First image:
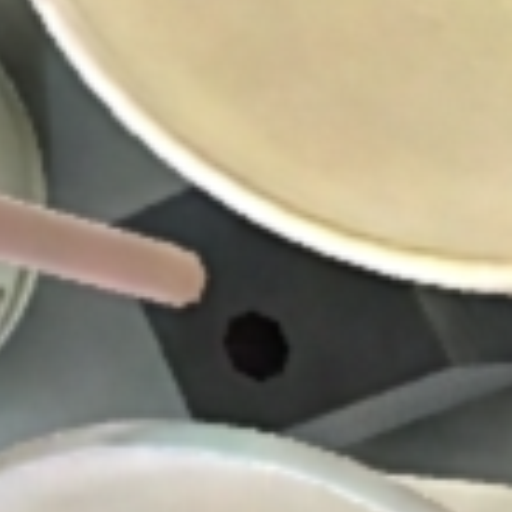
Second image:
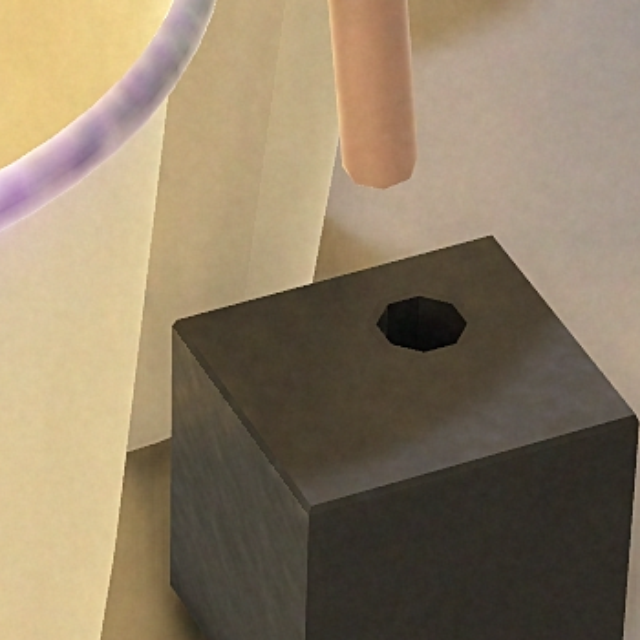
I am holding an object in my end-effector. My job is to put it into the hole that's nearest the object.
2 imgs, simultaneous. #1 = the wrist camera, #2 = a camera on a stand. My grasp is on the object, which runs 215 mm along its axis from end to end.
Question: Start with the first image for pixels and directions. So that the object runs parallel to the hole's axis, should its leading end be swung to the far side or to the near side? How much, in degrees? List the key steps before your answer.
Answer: If it were straight, the object would be seen about 30° from end-on
It's seen about 25° from end-on
Its tail end leans 30 - 25 = 5° to the near side, so its leading end points to the far side
Answer: Near side, 5°

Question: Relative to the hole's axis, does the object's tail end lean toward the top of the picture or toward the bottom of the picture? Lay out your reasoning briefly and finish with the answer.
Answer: Leading end at x=178, y=276
20 mm back along its center line: x=79, y=249
If it were straight, that would be at x=61, y=277
The difference has a component of 27.6 px toward the top of the picture
At about 11.26 px/mm, that's 27.6 / 11.26 = 2.5 mm
Its tail end leans asin(2.5 / 20) = 7° that way, so its leading end points toward the bottom of the picture
Answer: Up

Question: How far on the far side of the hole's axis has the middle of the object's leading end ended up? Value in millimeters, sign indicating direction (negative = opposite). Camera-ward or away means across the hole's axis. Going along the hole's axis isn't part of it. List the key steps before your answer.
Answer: The first image: leading end at x=178, y=276, hole at x=256, y=345
The second image: leading end at x=380, y=165, hole at x=421, y=323
Let g be the gap along the axis, d the offset away from the first image's camera, and s the offset downward in the first image
s ≈ -6.8 mm
In the first image it looks 5.8 mm out along the axis: 0.48 g + 0.88 d + 0.02 s = 5.8
In the second image it looks 11.7 mm out along the axis: 0.79 g + 0.1 d + 0.61 s = 11.7
Solving: g = 20.6 mm, d = -4.5 mm
Answer: -4.5

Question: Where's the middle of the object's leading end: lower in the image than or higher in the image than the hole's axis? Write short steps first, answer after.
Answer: Leading end at x=178, y=276, hole at x=256, y=345
Gap along the axis ≈ 20.7 mm
Pushed straight in, it lands at x=288, y=275
Its miss has a component of 69.9 px toward the top of the picture
Scale that way ≈ 10.27 px/mm
Offset = 69.9 / 10.27 = 6.8 mm
Answer: Higher
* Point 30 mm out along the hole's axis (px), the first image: x=92, y=352
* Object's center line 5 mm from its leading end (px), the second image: x=377, y=117
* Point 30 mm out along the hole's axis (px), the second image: x=435, y=8
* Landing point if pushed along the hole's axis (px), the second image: x=372, y=381

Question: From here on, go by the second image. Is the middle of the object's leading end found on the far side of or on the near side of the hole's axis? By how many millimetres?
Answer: Near side, 7.4 mm
